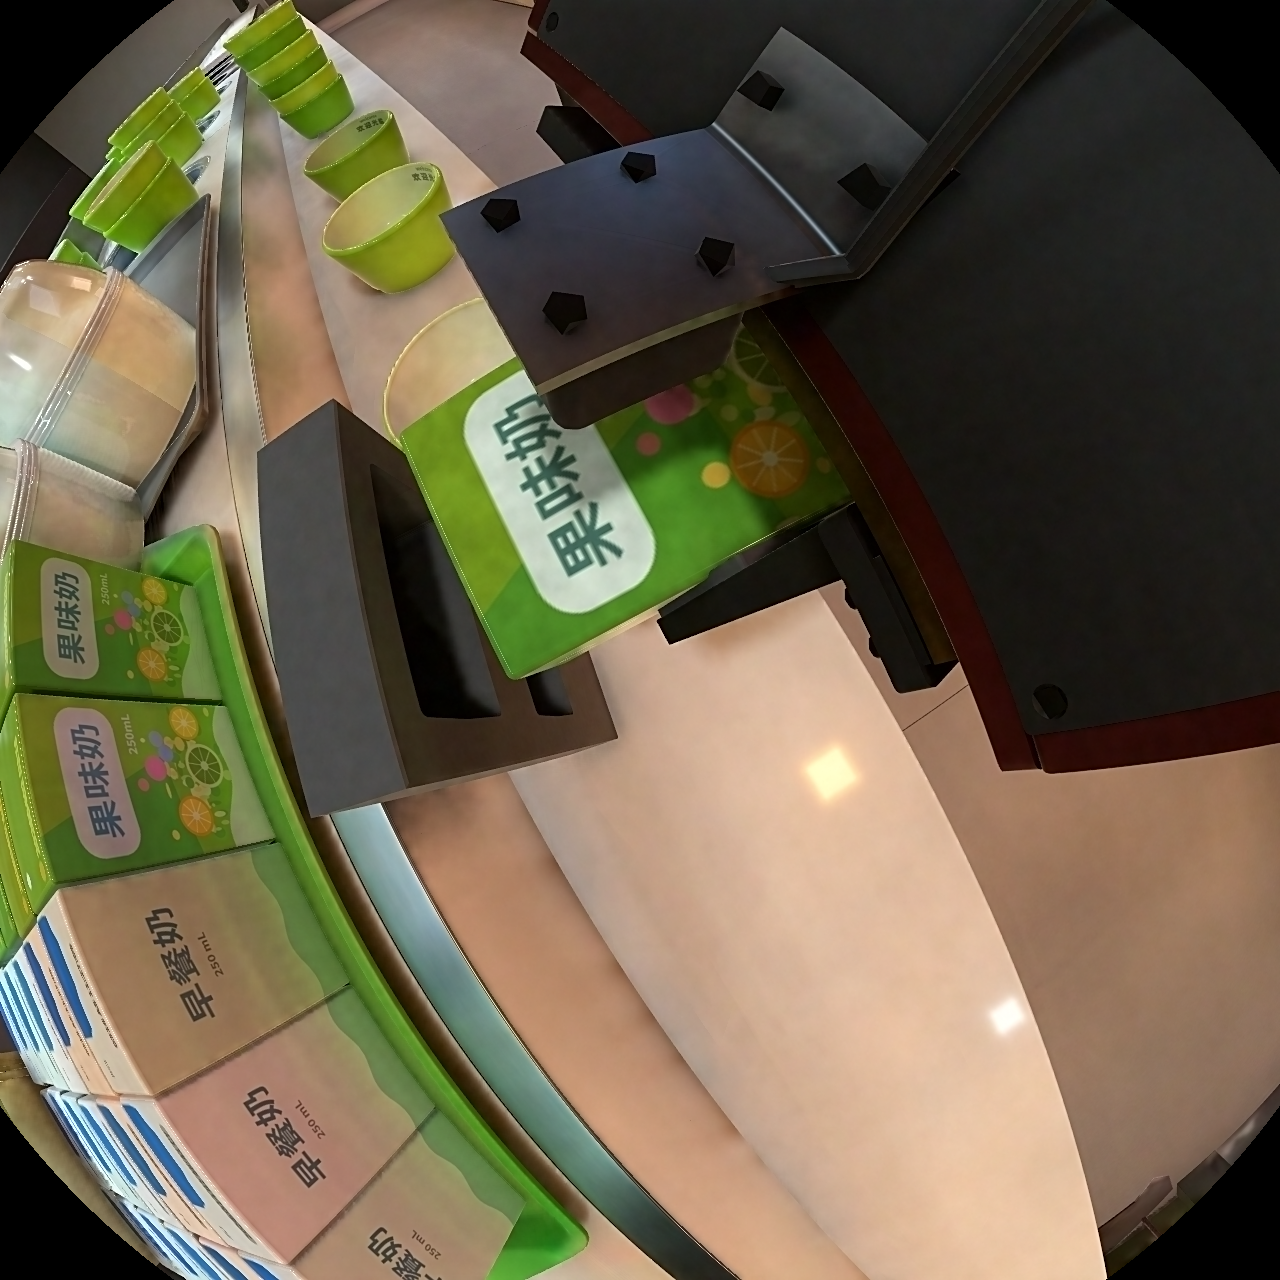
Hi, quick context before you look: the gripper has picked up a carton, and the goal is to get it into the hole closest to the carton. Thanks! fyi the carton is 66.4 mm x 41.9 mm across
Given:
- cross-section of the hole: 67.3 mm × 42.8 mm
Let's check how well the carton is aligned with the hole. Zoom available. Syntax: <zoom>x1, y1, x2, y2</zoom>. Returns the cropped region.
<zoom>90, 140, 860, 910</zoom>
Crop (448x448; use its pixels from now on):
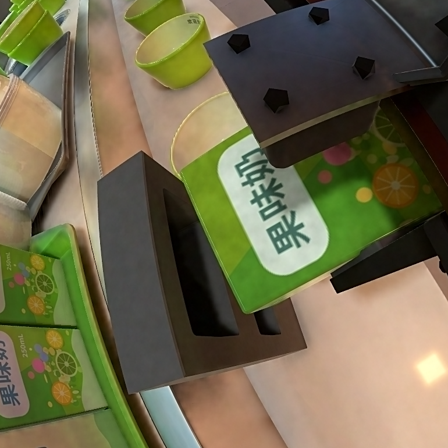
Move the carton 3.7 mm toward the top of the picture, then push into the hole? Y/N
No. That move goes the wrong way. Tilt the carton's rear end 6.9° toward the bottom of the picture, pivoting on its leading end. Roll it 10.0° clockwise, as seen from its rear end. Move the carton 3.7 mm toward the bottom of the picture. Then slide it straight in.
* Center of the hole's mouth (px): [200, 264]
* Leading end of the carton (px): [227, 243]
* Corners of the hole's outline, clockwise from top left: [162, 185], [207, 217], [240, 336], [193, 337]
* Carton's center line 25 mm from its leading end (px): [276, 214]
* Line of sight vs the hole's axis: 65.3°
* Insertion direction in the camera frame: [-0.93, 0.35, 0.12]
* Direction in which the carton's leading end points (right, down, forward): [-0.88, 0.46, 0.14]
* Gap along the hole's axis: 15.9 mm
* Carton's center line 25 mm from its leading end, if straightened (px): [279, 220]
